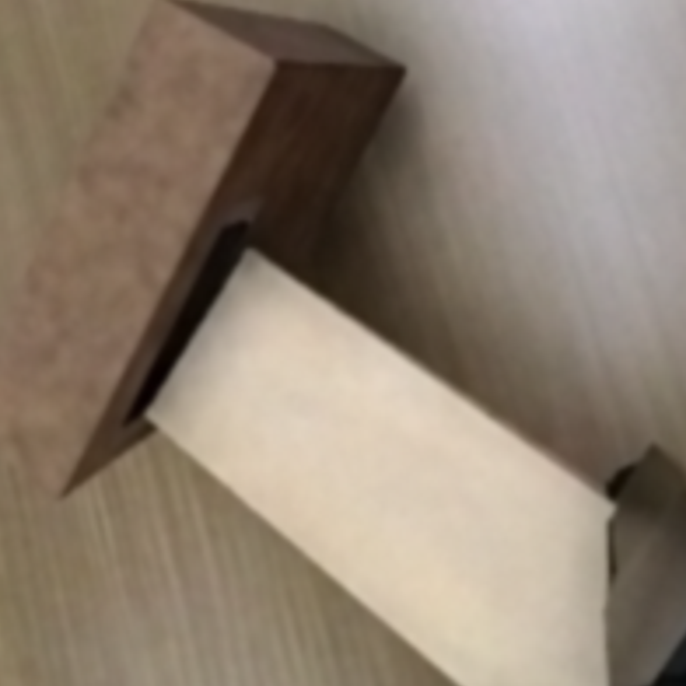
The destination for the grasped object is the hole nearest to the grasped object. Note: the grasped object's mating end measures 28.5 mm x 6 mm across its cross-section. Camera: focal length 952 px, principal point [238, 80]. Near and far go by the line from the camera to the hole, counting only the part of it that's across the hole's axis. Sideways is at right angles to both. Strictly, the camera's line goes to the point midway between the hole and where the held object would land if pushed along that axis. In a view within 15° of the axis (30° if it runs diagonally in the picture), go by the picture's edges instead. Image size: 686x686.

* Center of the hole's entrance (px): [187, 321]
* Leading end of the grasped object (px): [197, 328]
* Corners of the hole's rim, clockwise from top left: [222, 227], [253, 216], [156, 405], [119, 430]
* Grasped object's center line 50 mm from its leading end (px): [497, 554]
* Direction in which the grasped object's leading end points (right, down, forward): [-0.79, -0.48, 0.39]
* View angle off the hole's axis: 75 deg
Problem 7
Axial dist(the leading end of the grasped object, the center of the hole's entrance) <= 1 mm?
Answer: Yes
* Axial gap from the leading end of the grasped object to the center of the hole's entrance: 0.6 mm
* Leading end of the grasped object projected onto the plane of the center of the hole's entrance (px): [194, 326]
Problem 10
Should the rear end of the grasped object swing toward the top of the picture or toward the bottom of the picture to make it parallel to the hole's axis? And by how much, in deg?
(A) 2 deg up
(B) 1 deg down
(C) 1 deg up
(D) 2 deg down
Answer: A
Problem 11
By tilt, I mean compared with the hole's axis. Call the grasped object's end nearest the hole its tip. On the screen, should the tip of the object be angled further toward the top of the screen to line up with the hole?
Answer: No
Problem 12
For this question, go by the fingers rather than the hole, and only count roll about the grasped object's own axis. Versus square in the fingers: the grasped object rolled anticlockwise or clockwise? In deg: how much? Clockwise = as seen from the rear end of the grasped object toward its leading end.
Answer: Clockwise, 16 deg
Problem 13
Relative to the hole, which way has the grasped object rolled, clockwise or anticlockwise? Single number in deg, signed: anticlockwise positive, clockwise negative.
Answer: -16
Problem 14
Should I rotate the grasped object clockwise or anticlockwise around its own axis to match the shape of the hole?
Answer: Anticlockwise
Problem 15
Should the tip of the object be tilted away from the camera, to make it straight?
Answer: No
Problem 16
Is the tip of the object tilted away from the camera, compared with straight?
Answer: Yes
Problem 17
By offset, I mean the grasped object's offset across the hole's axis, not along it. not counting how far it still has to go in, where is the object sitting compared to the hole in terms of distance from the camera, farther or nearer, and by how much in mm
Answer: farther, 4.8 mm
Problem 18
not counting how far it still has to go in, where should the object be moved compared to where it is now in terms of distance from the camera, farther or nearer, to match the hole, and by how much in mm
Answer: nearer, 4.8 mm
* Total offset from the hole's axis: 4.8 mm
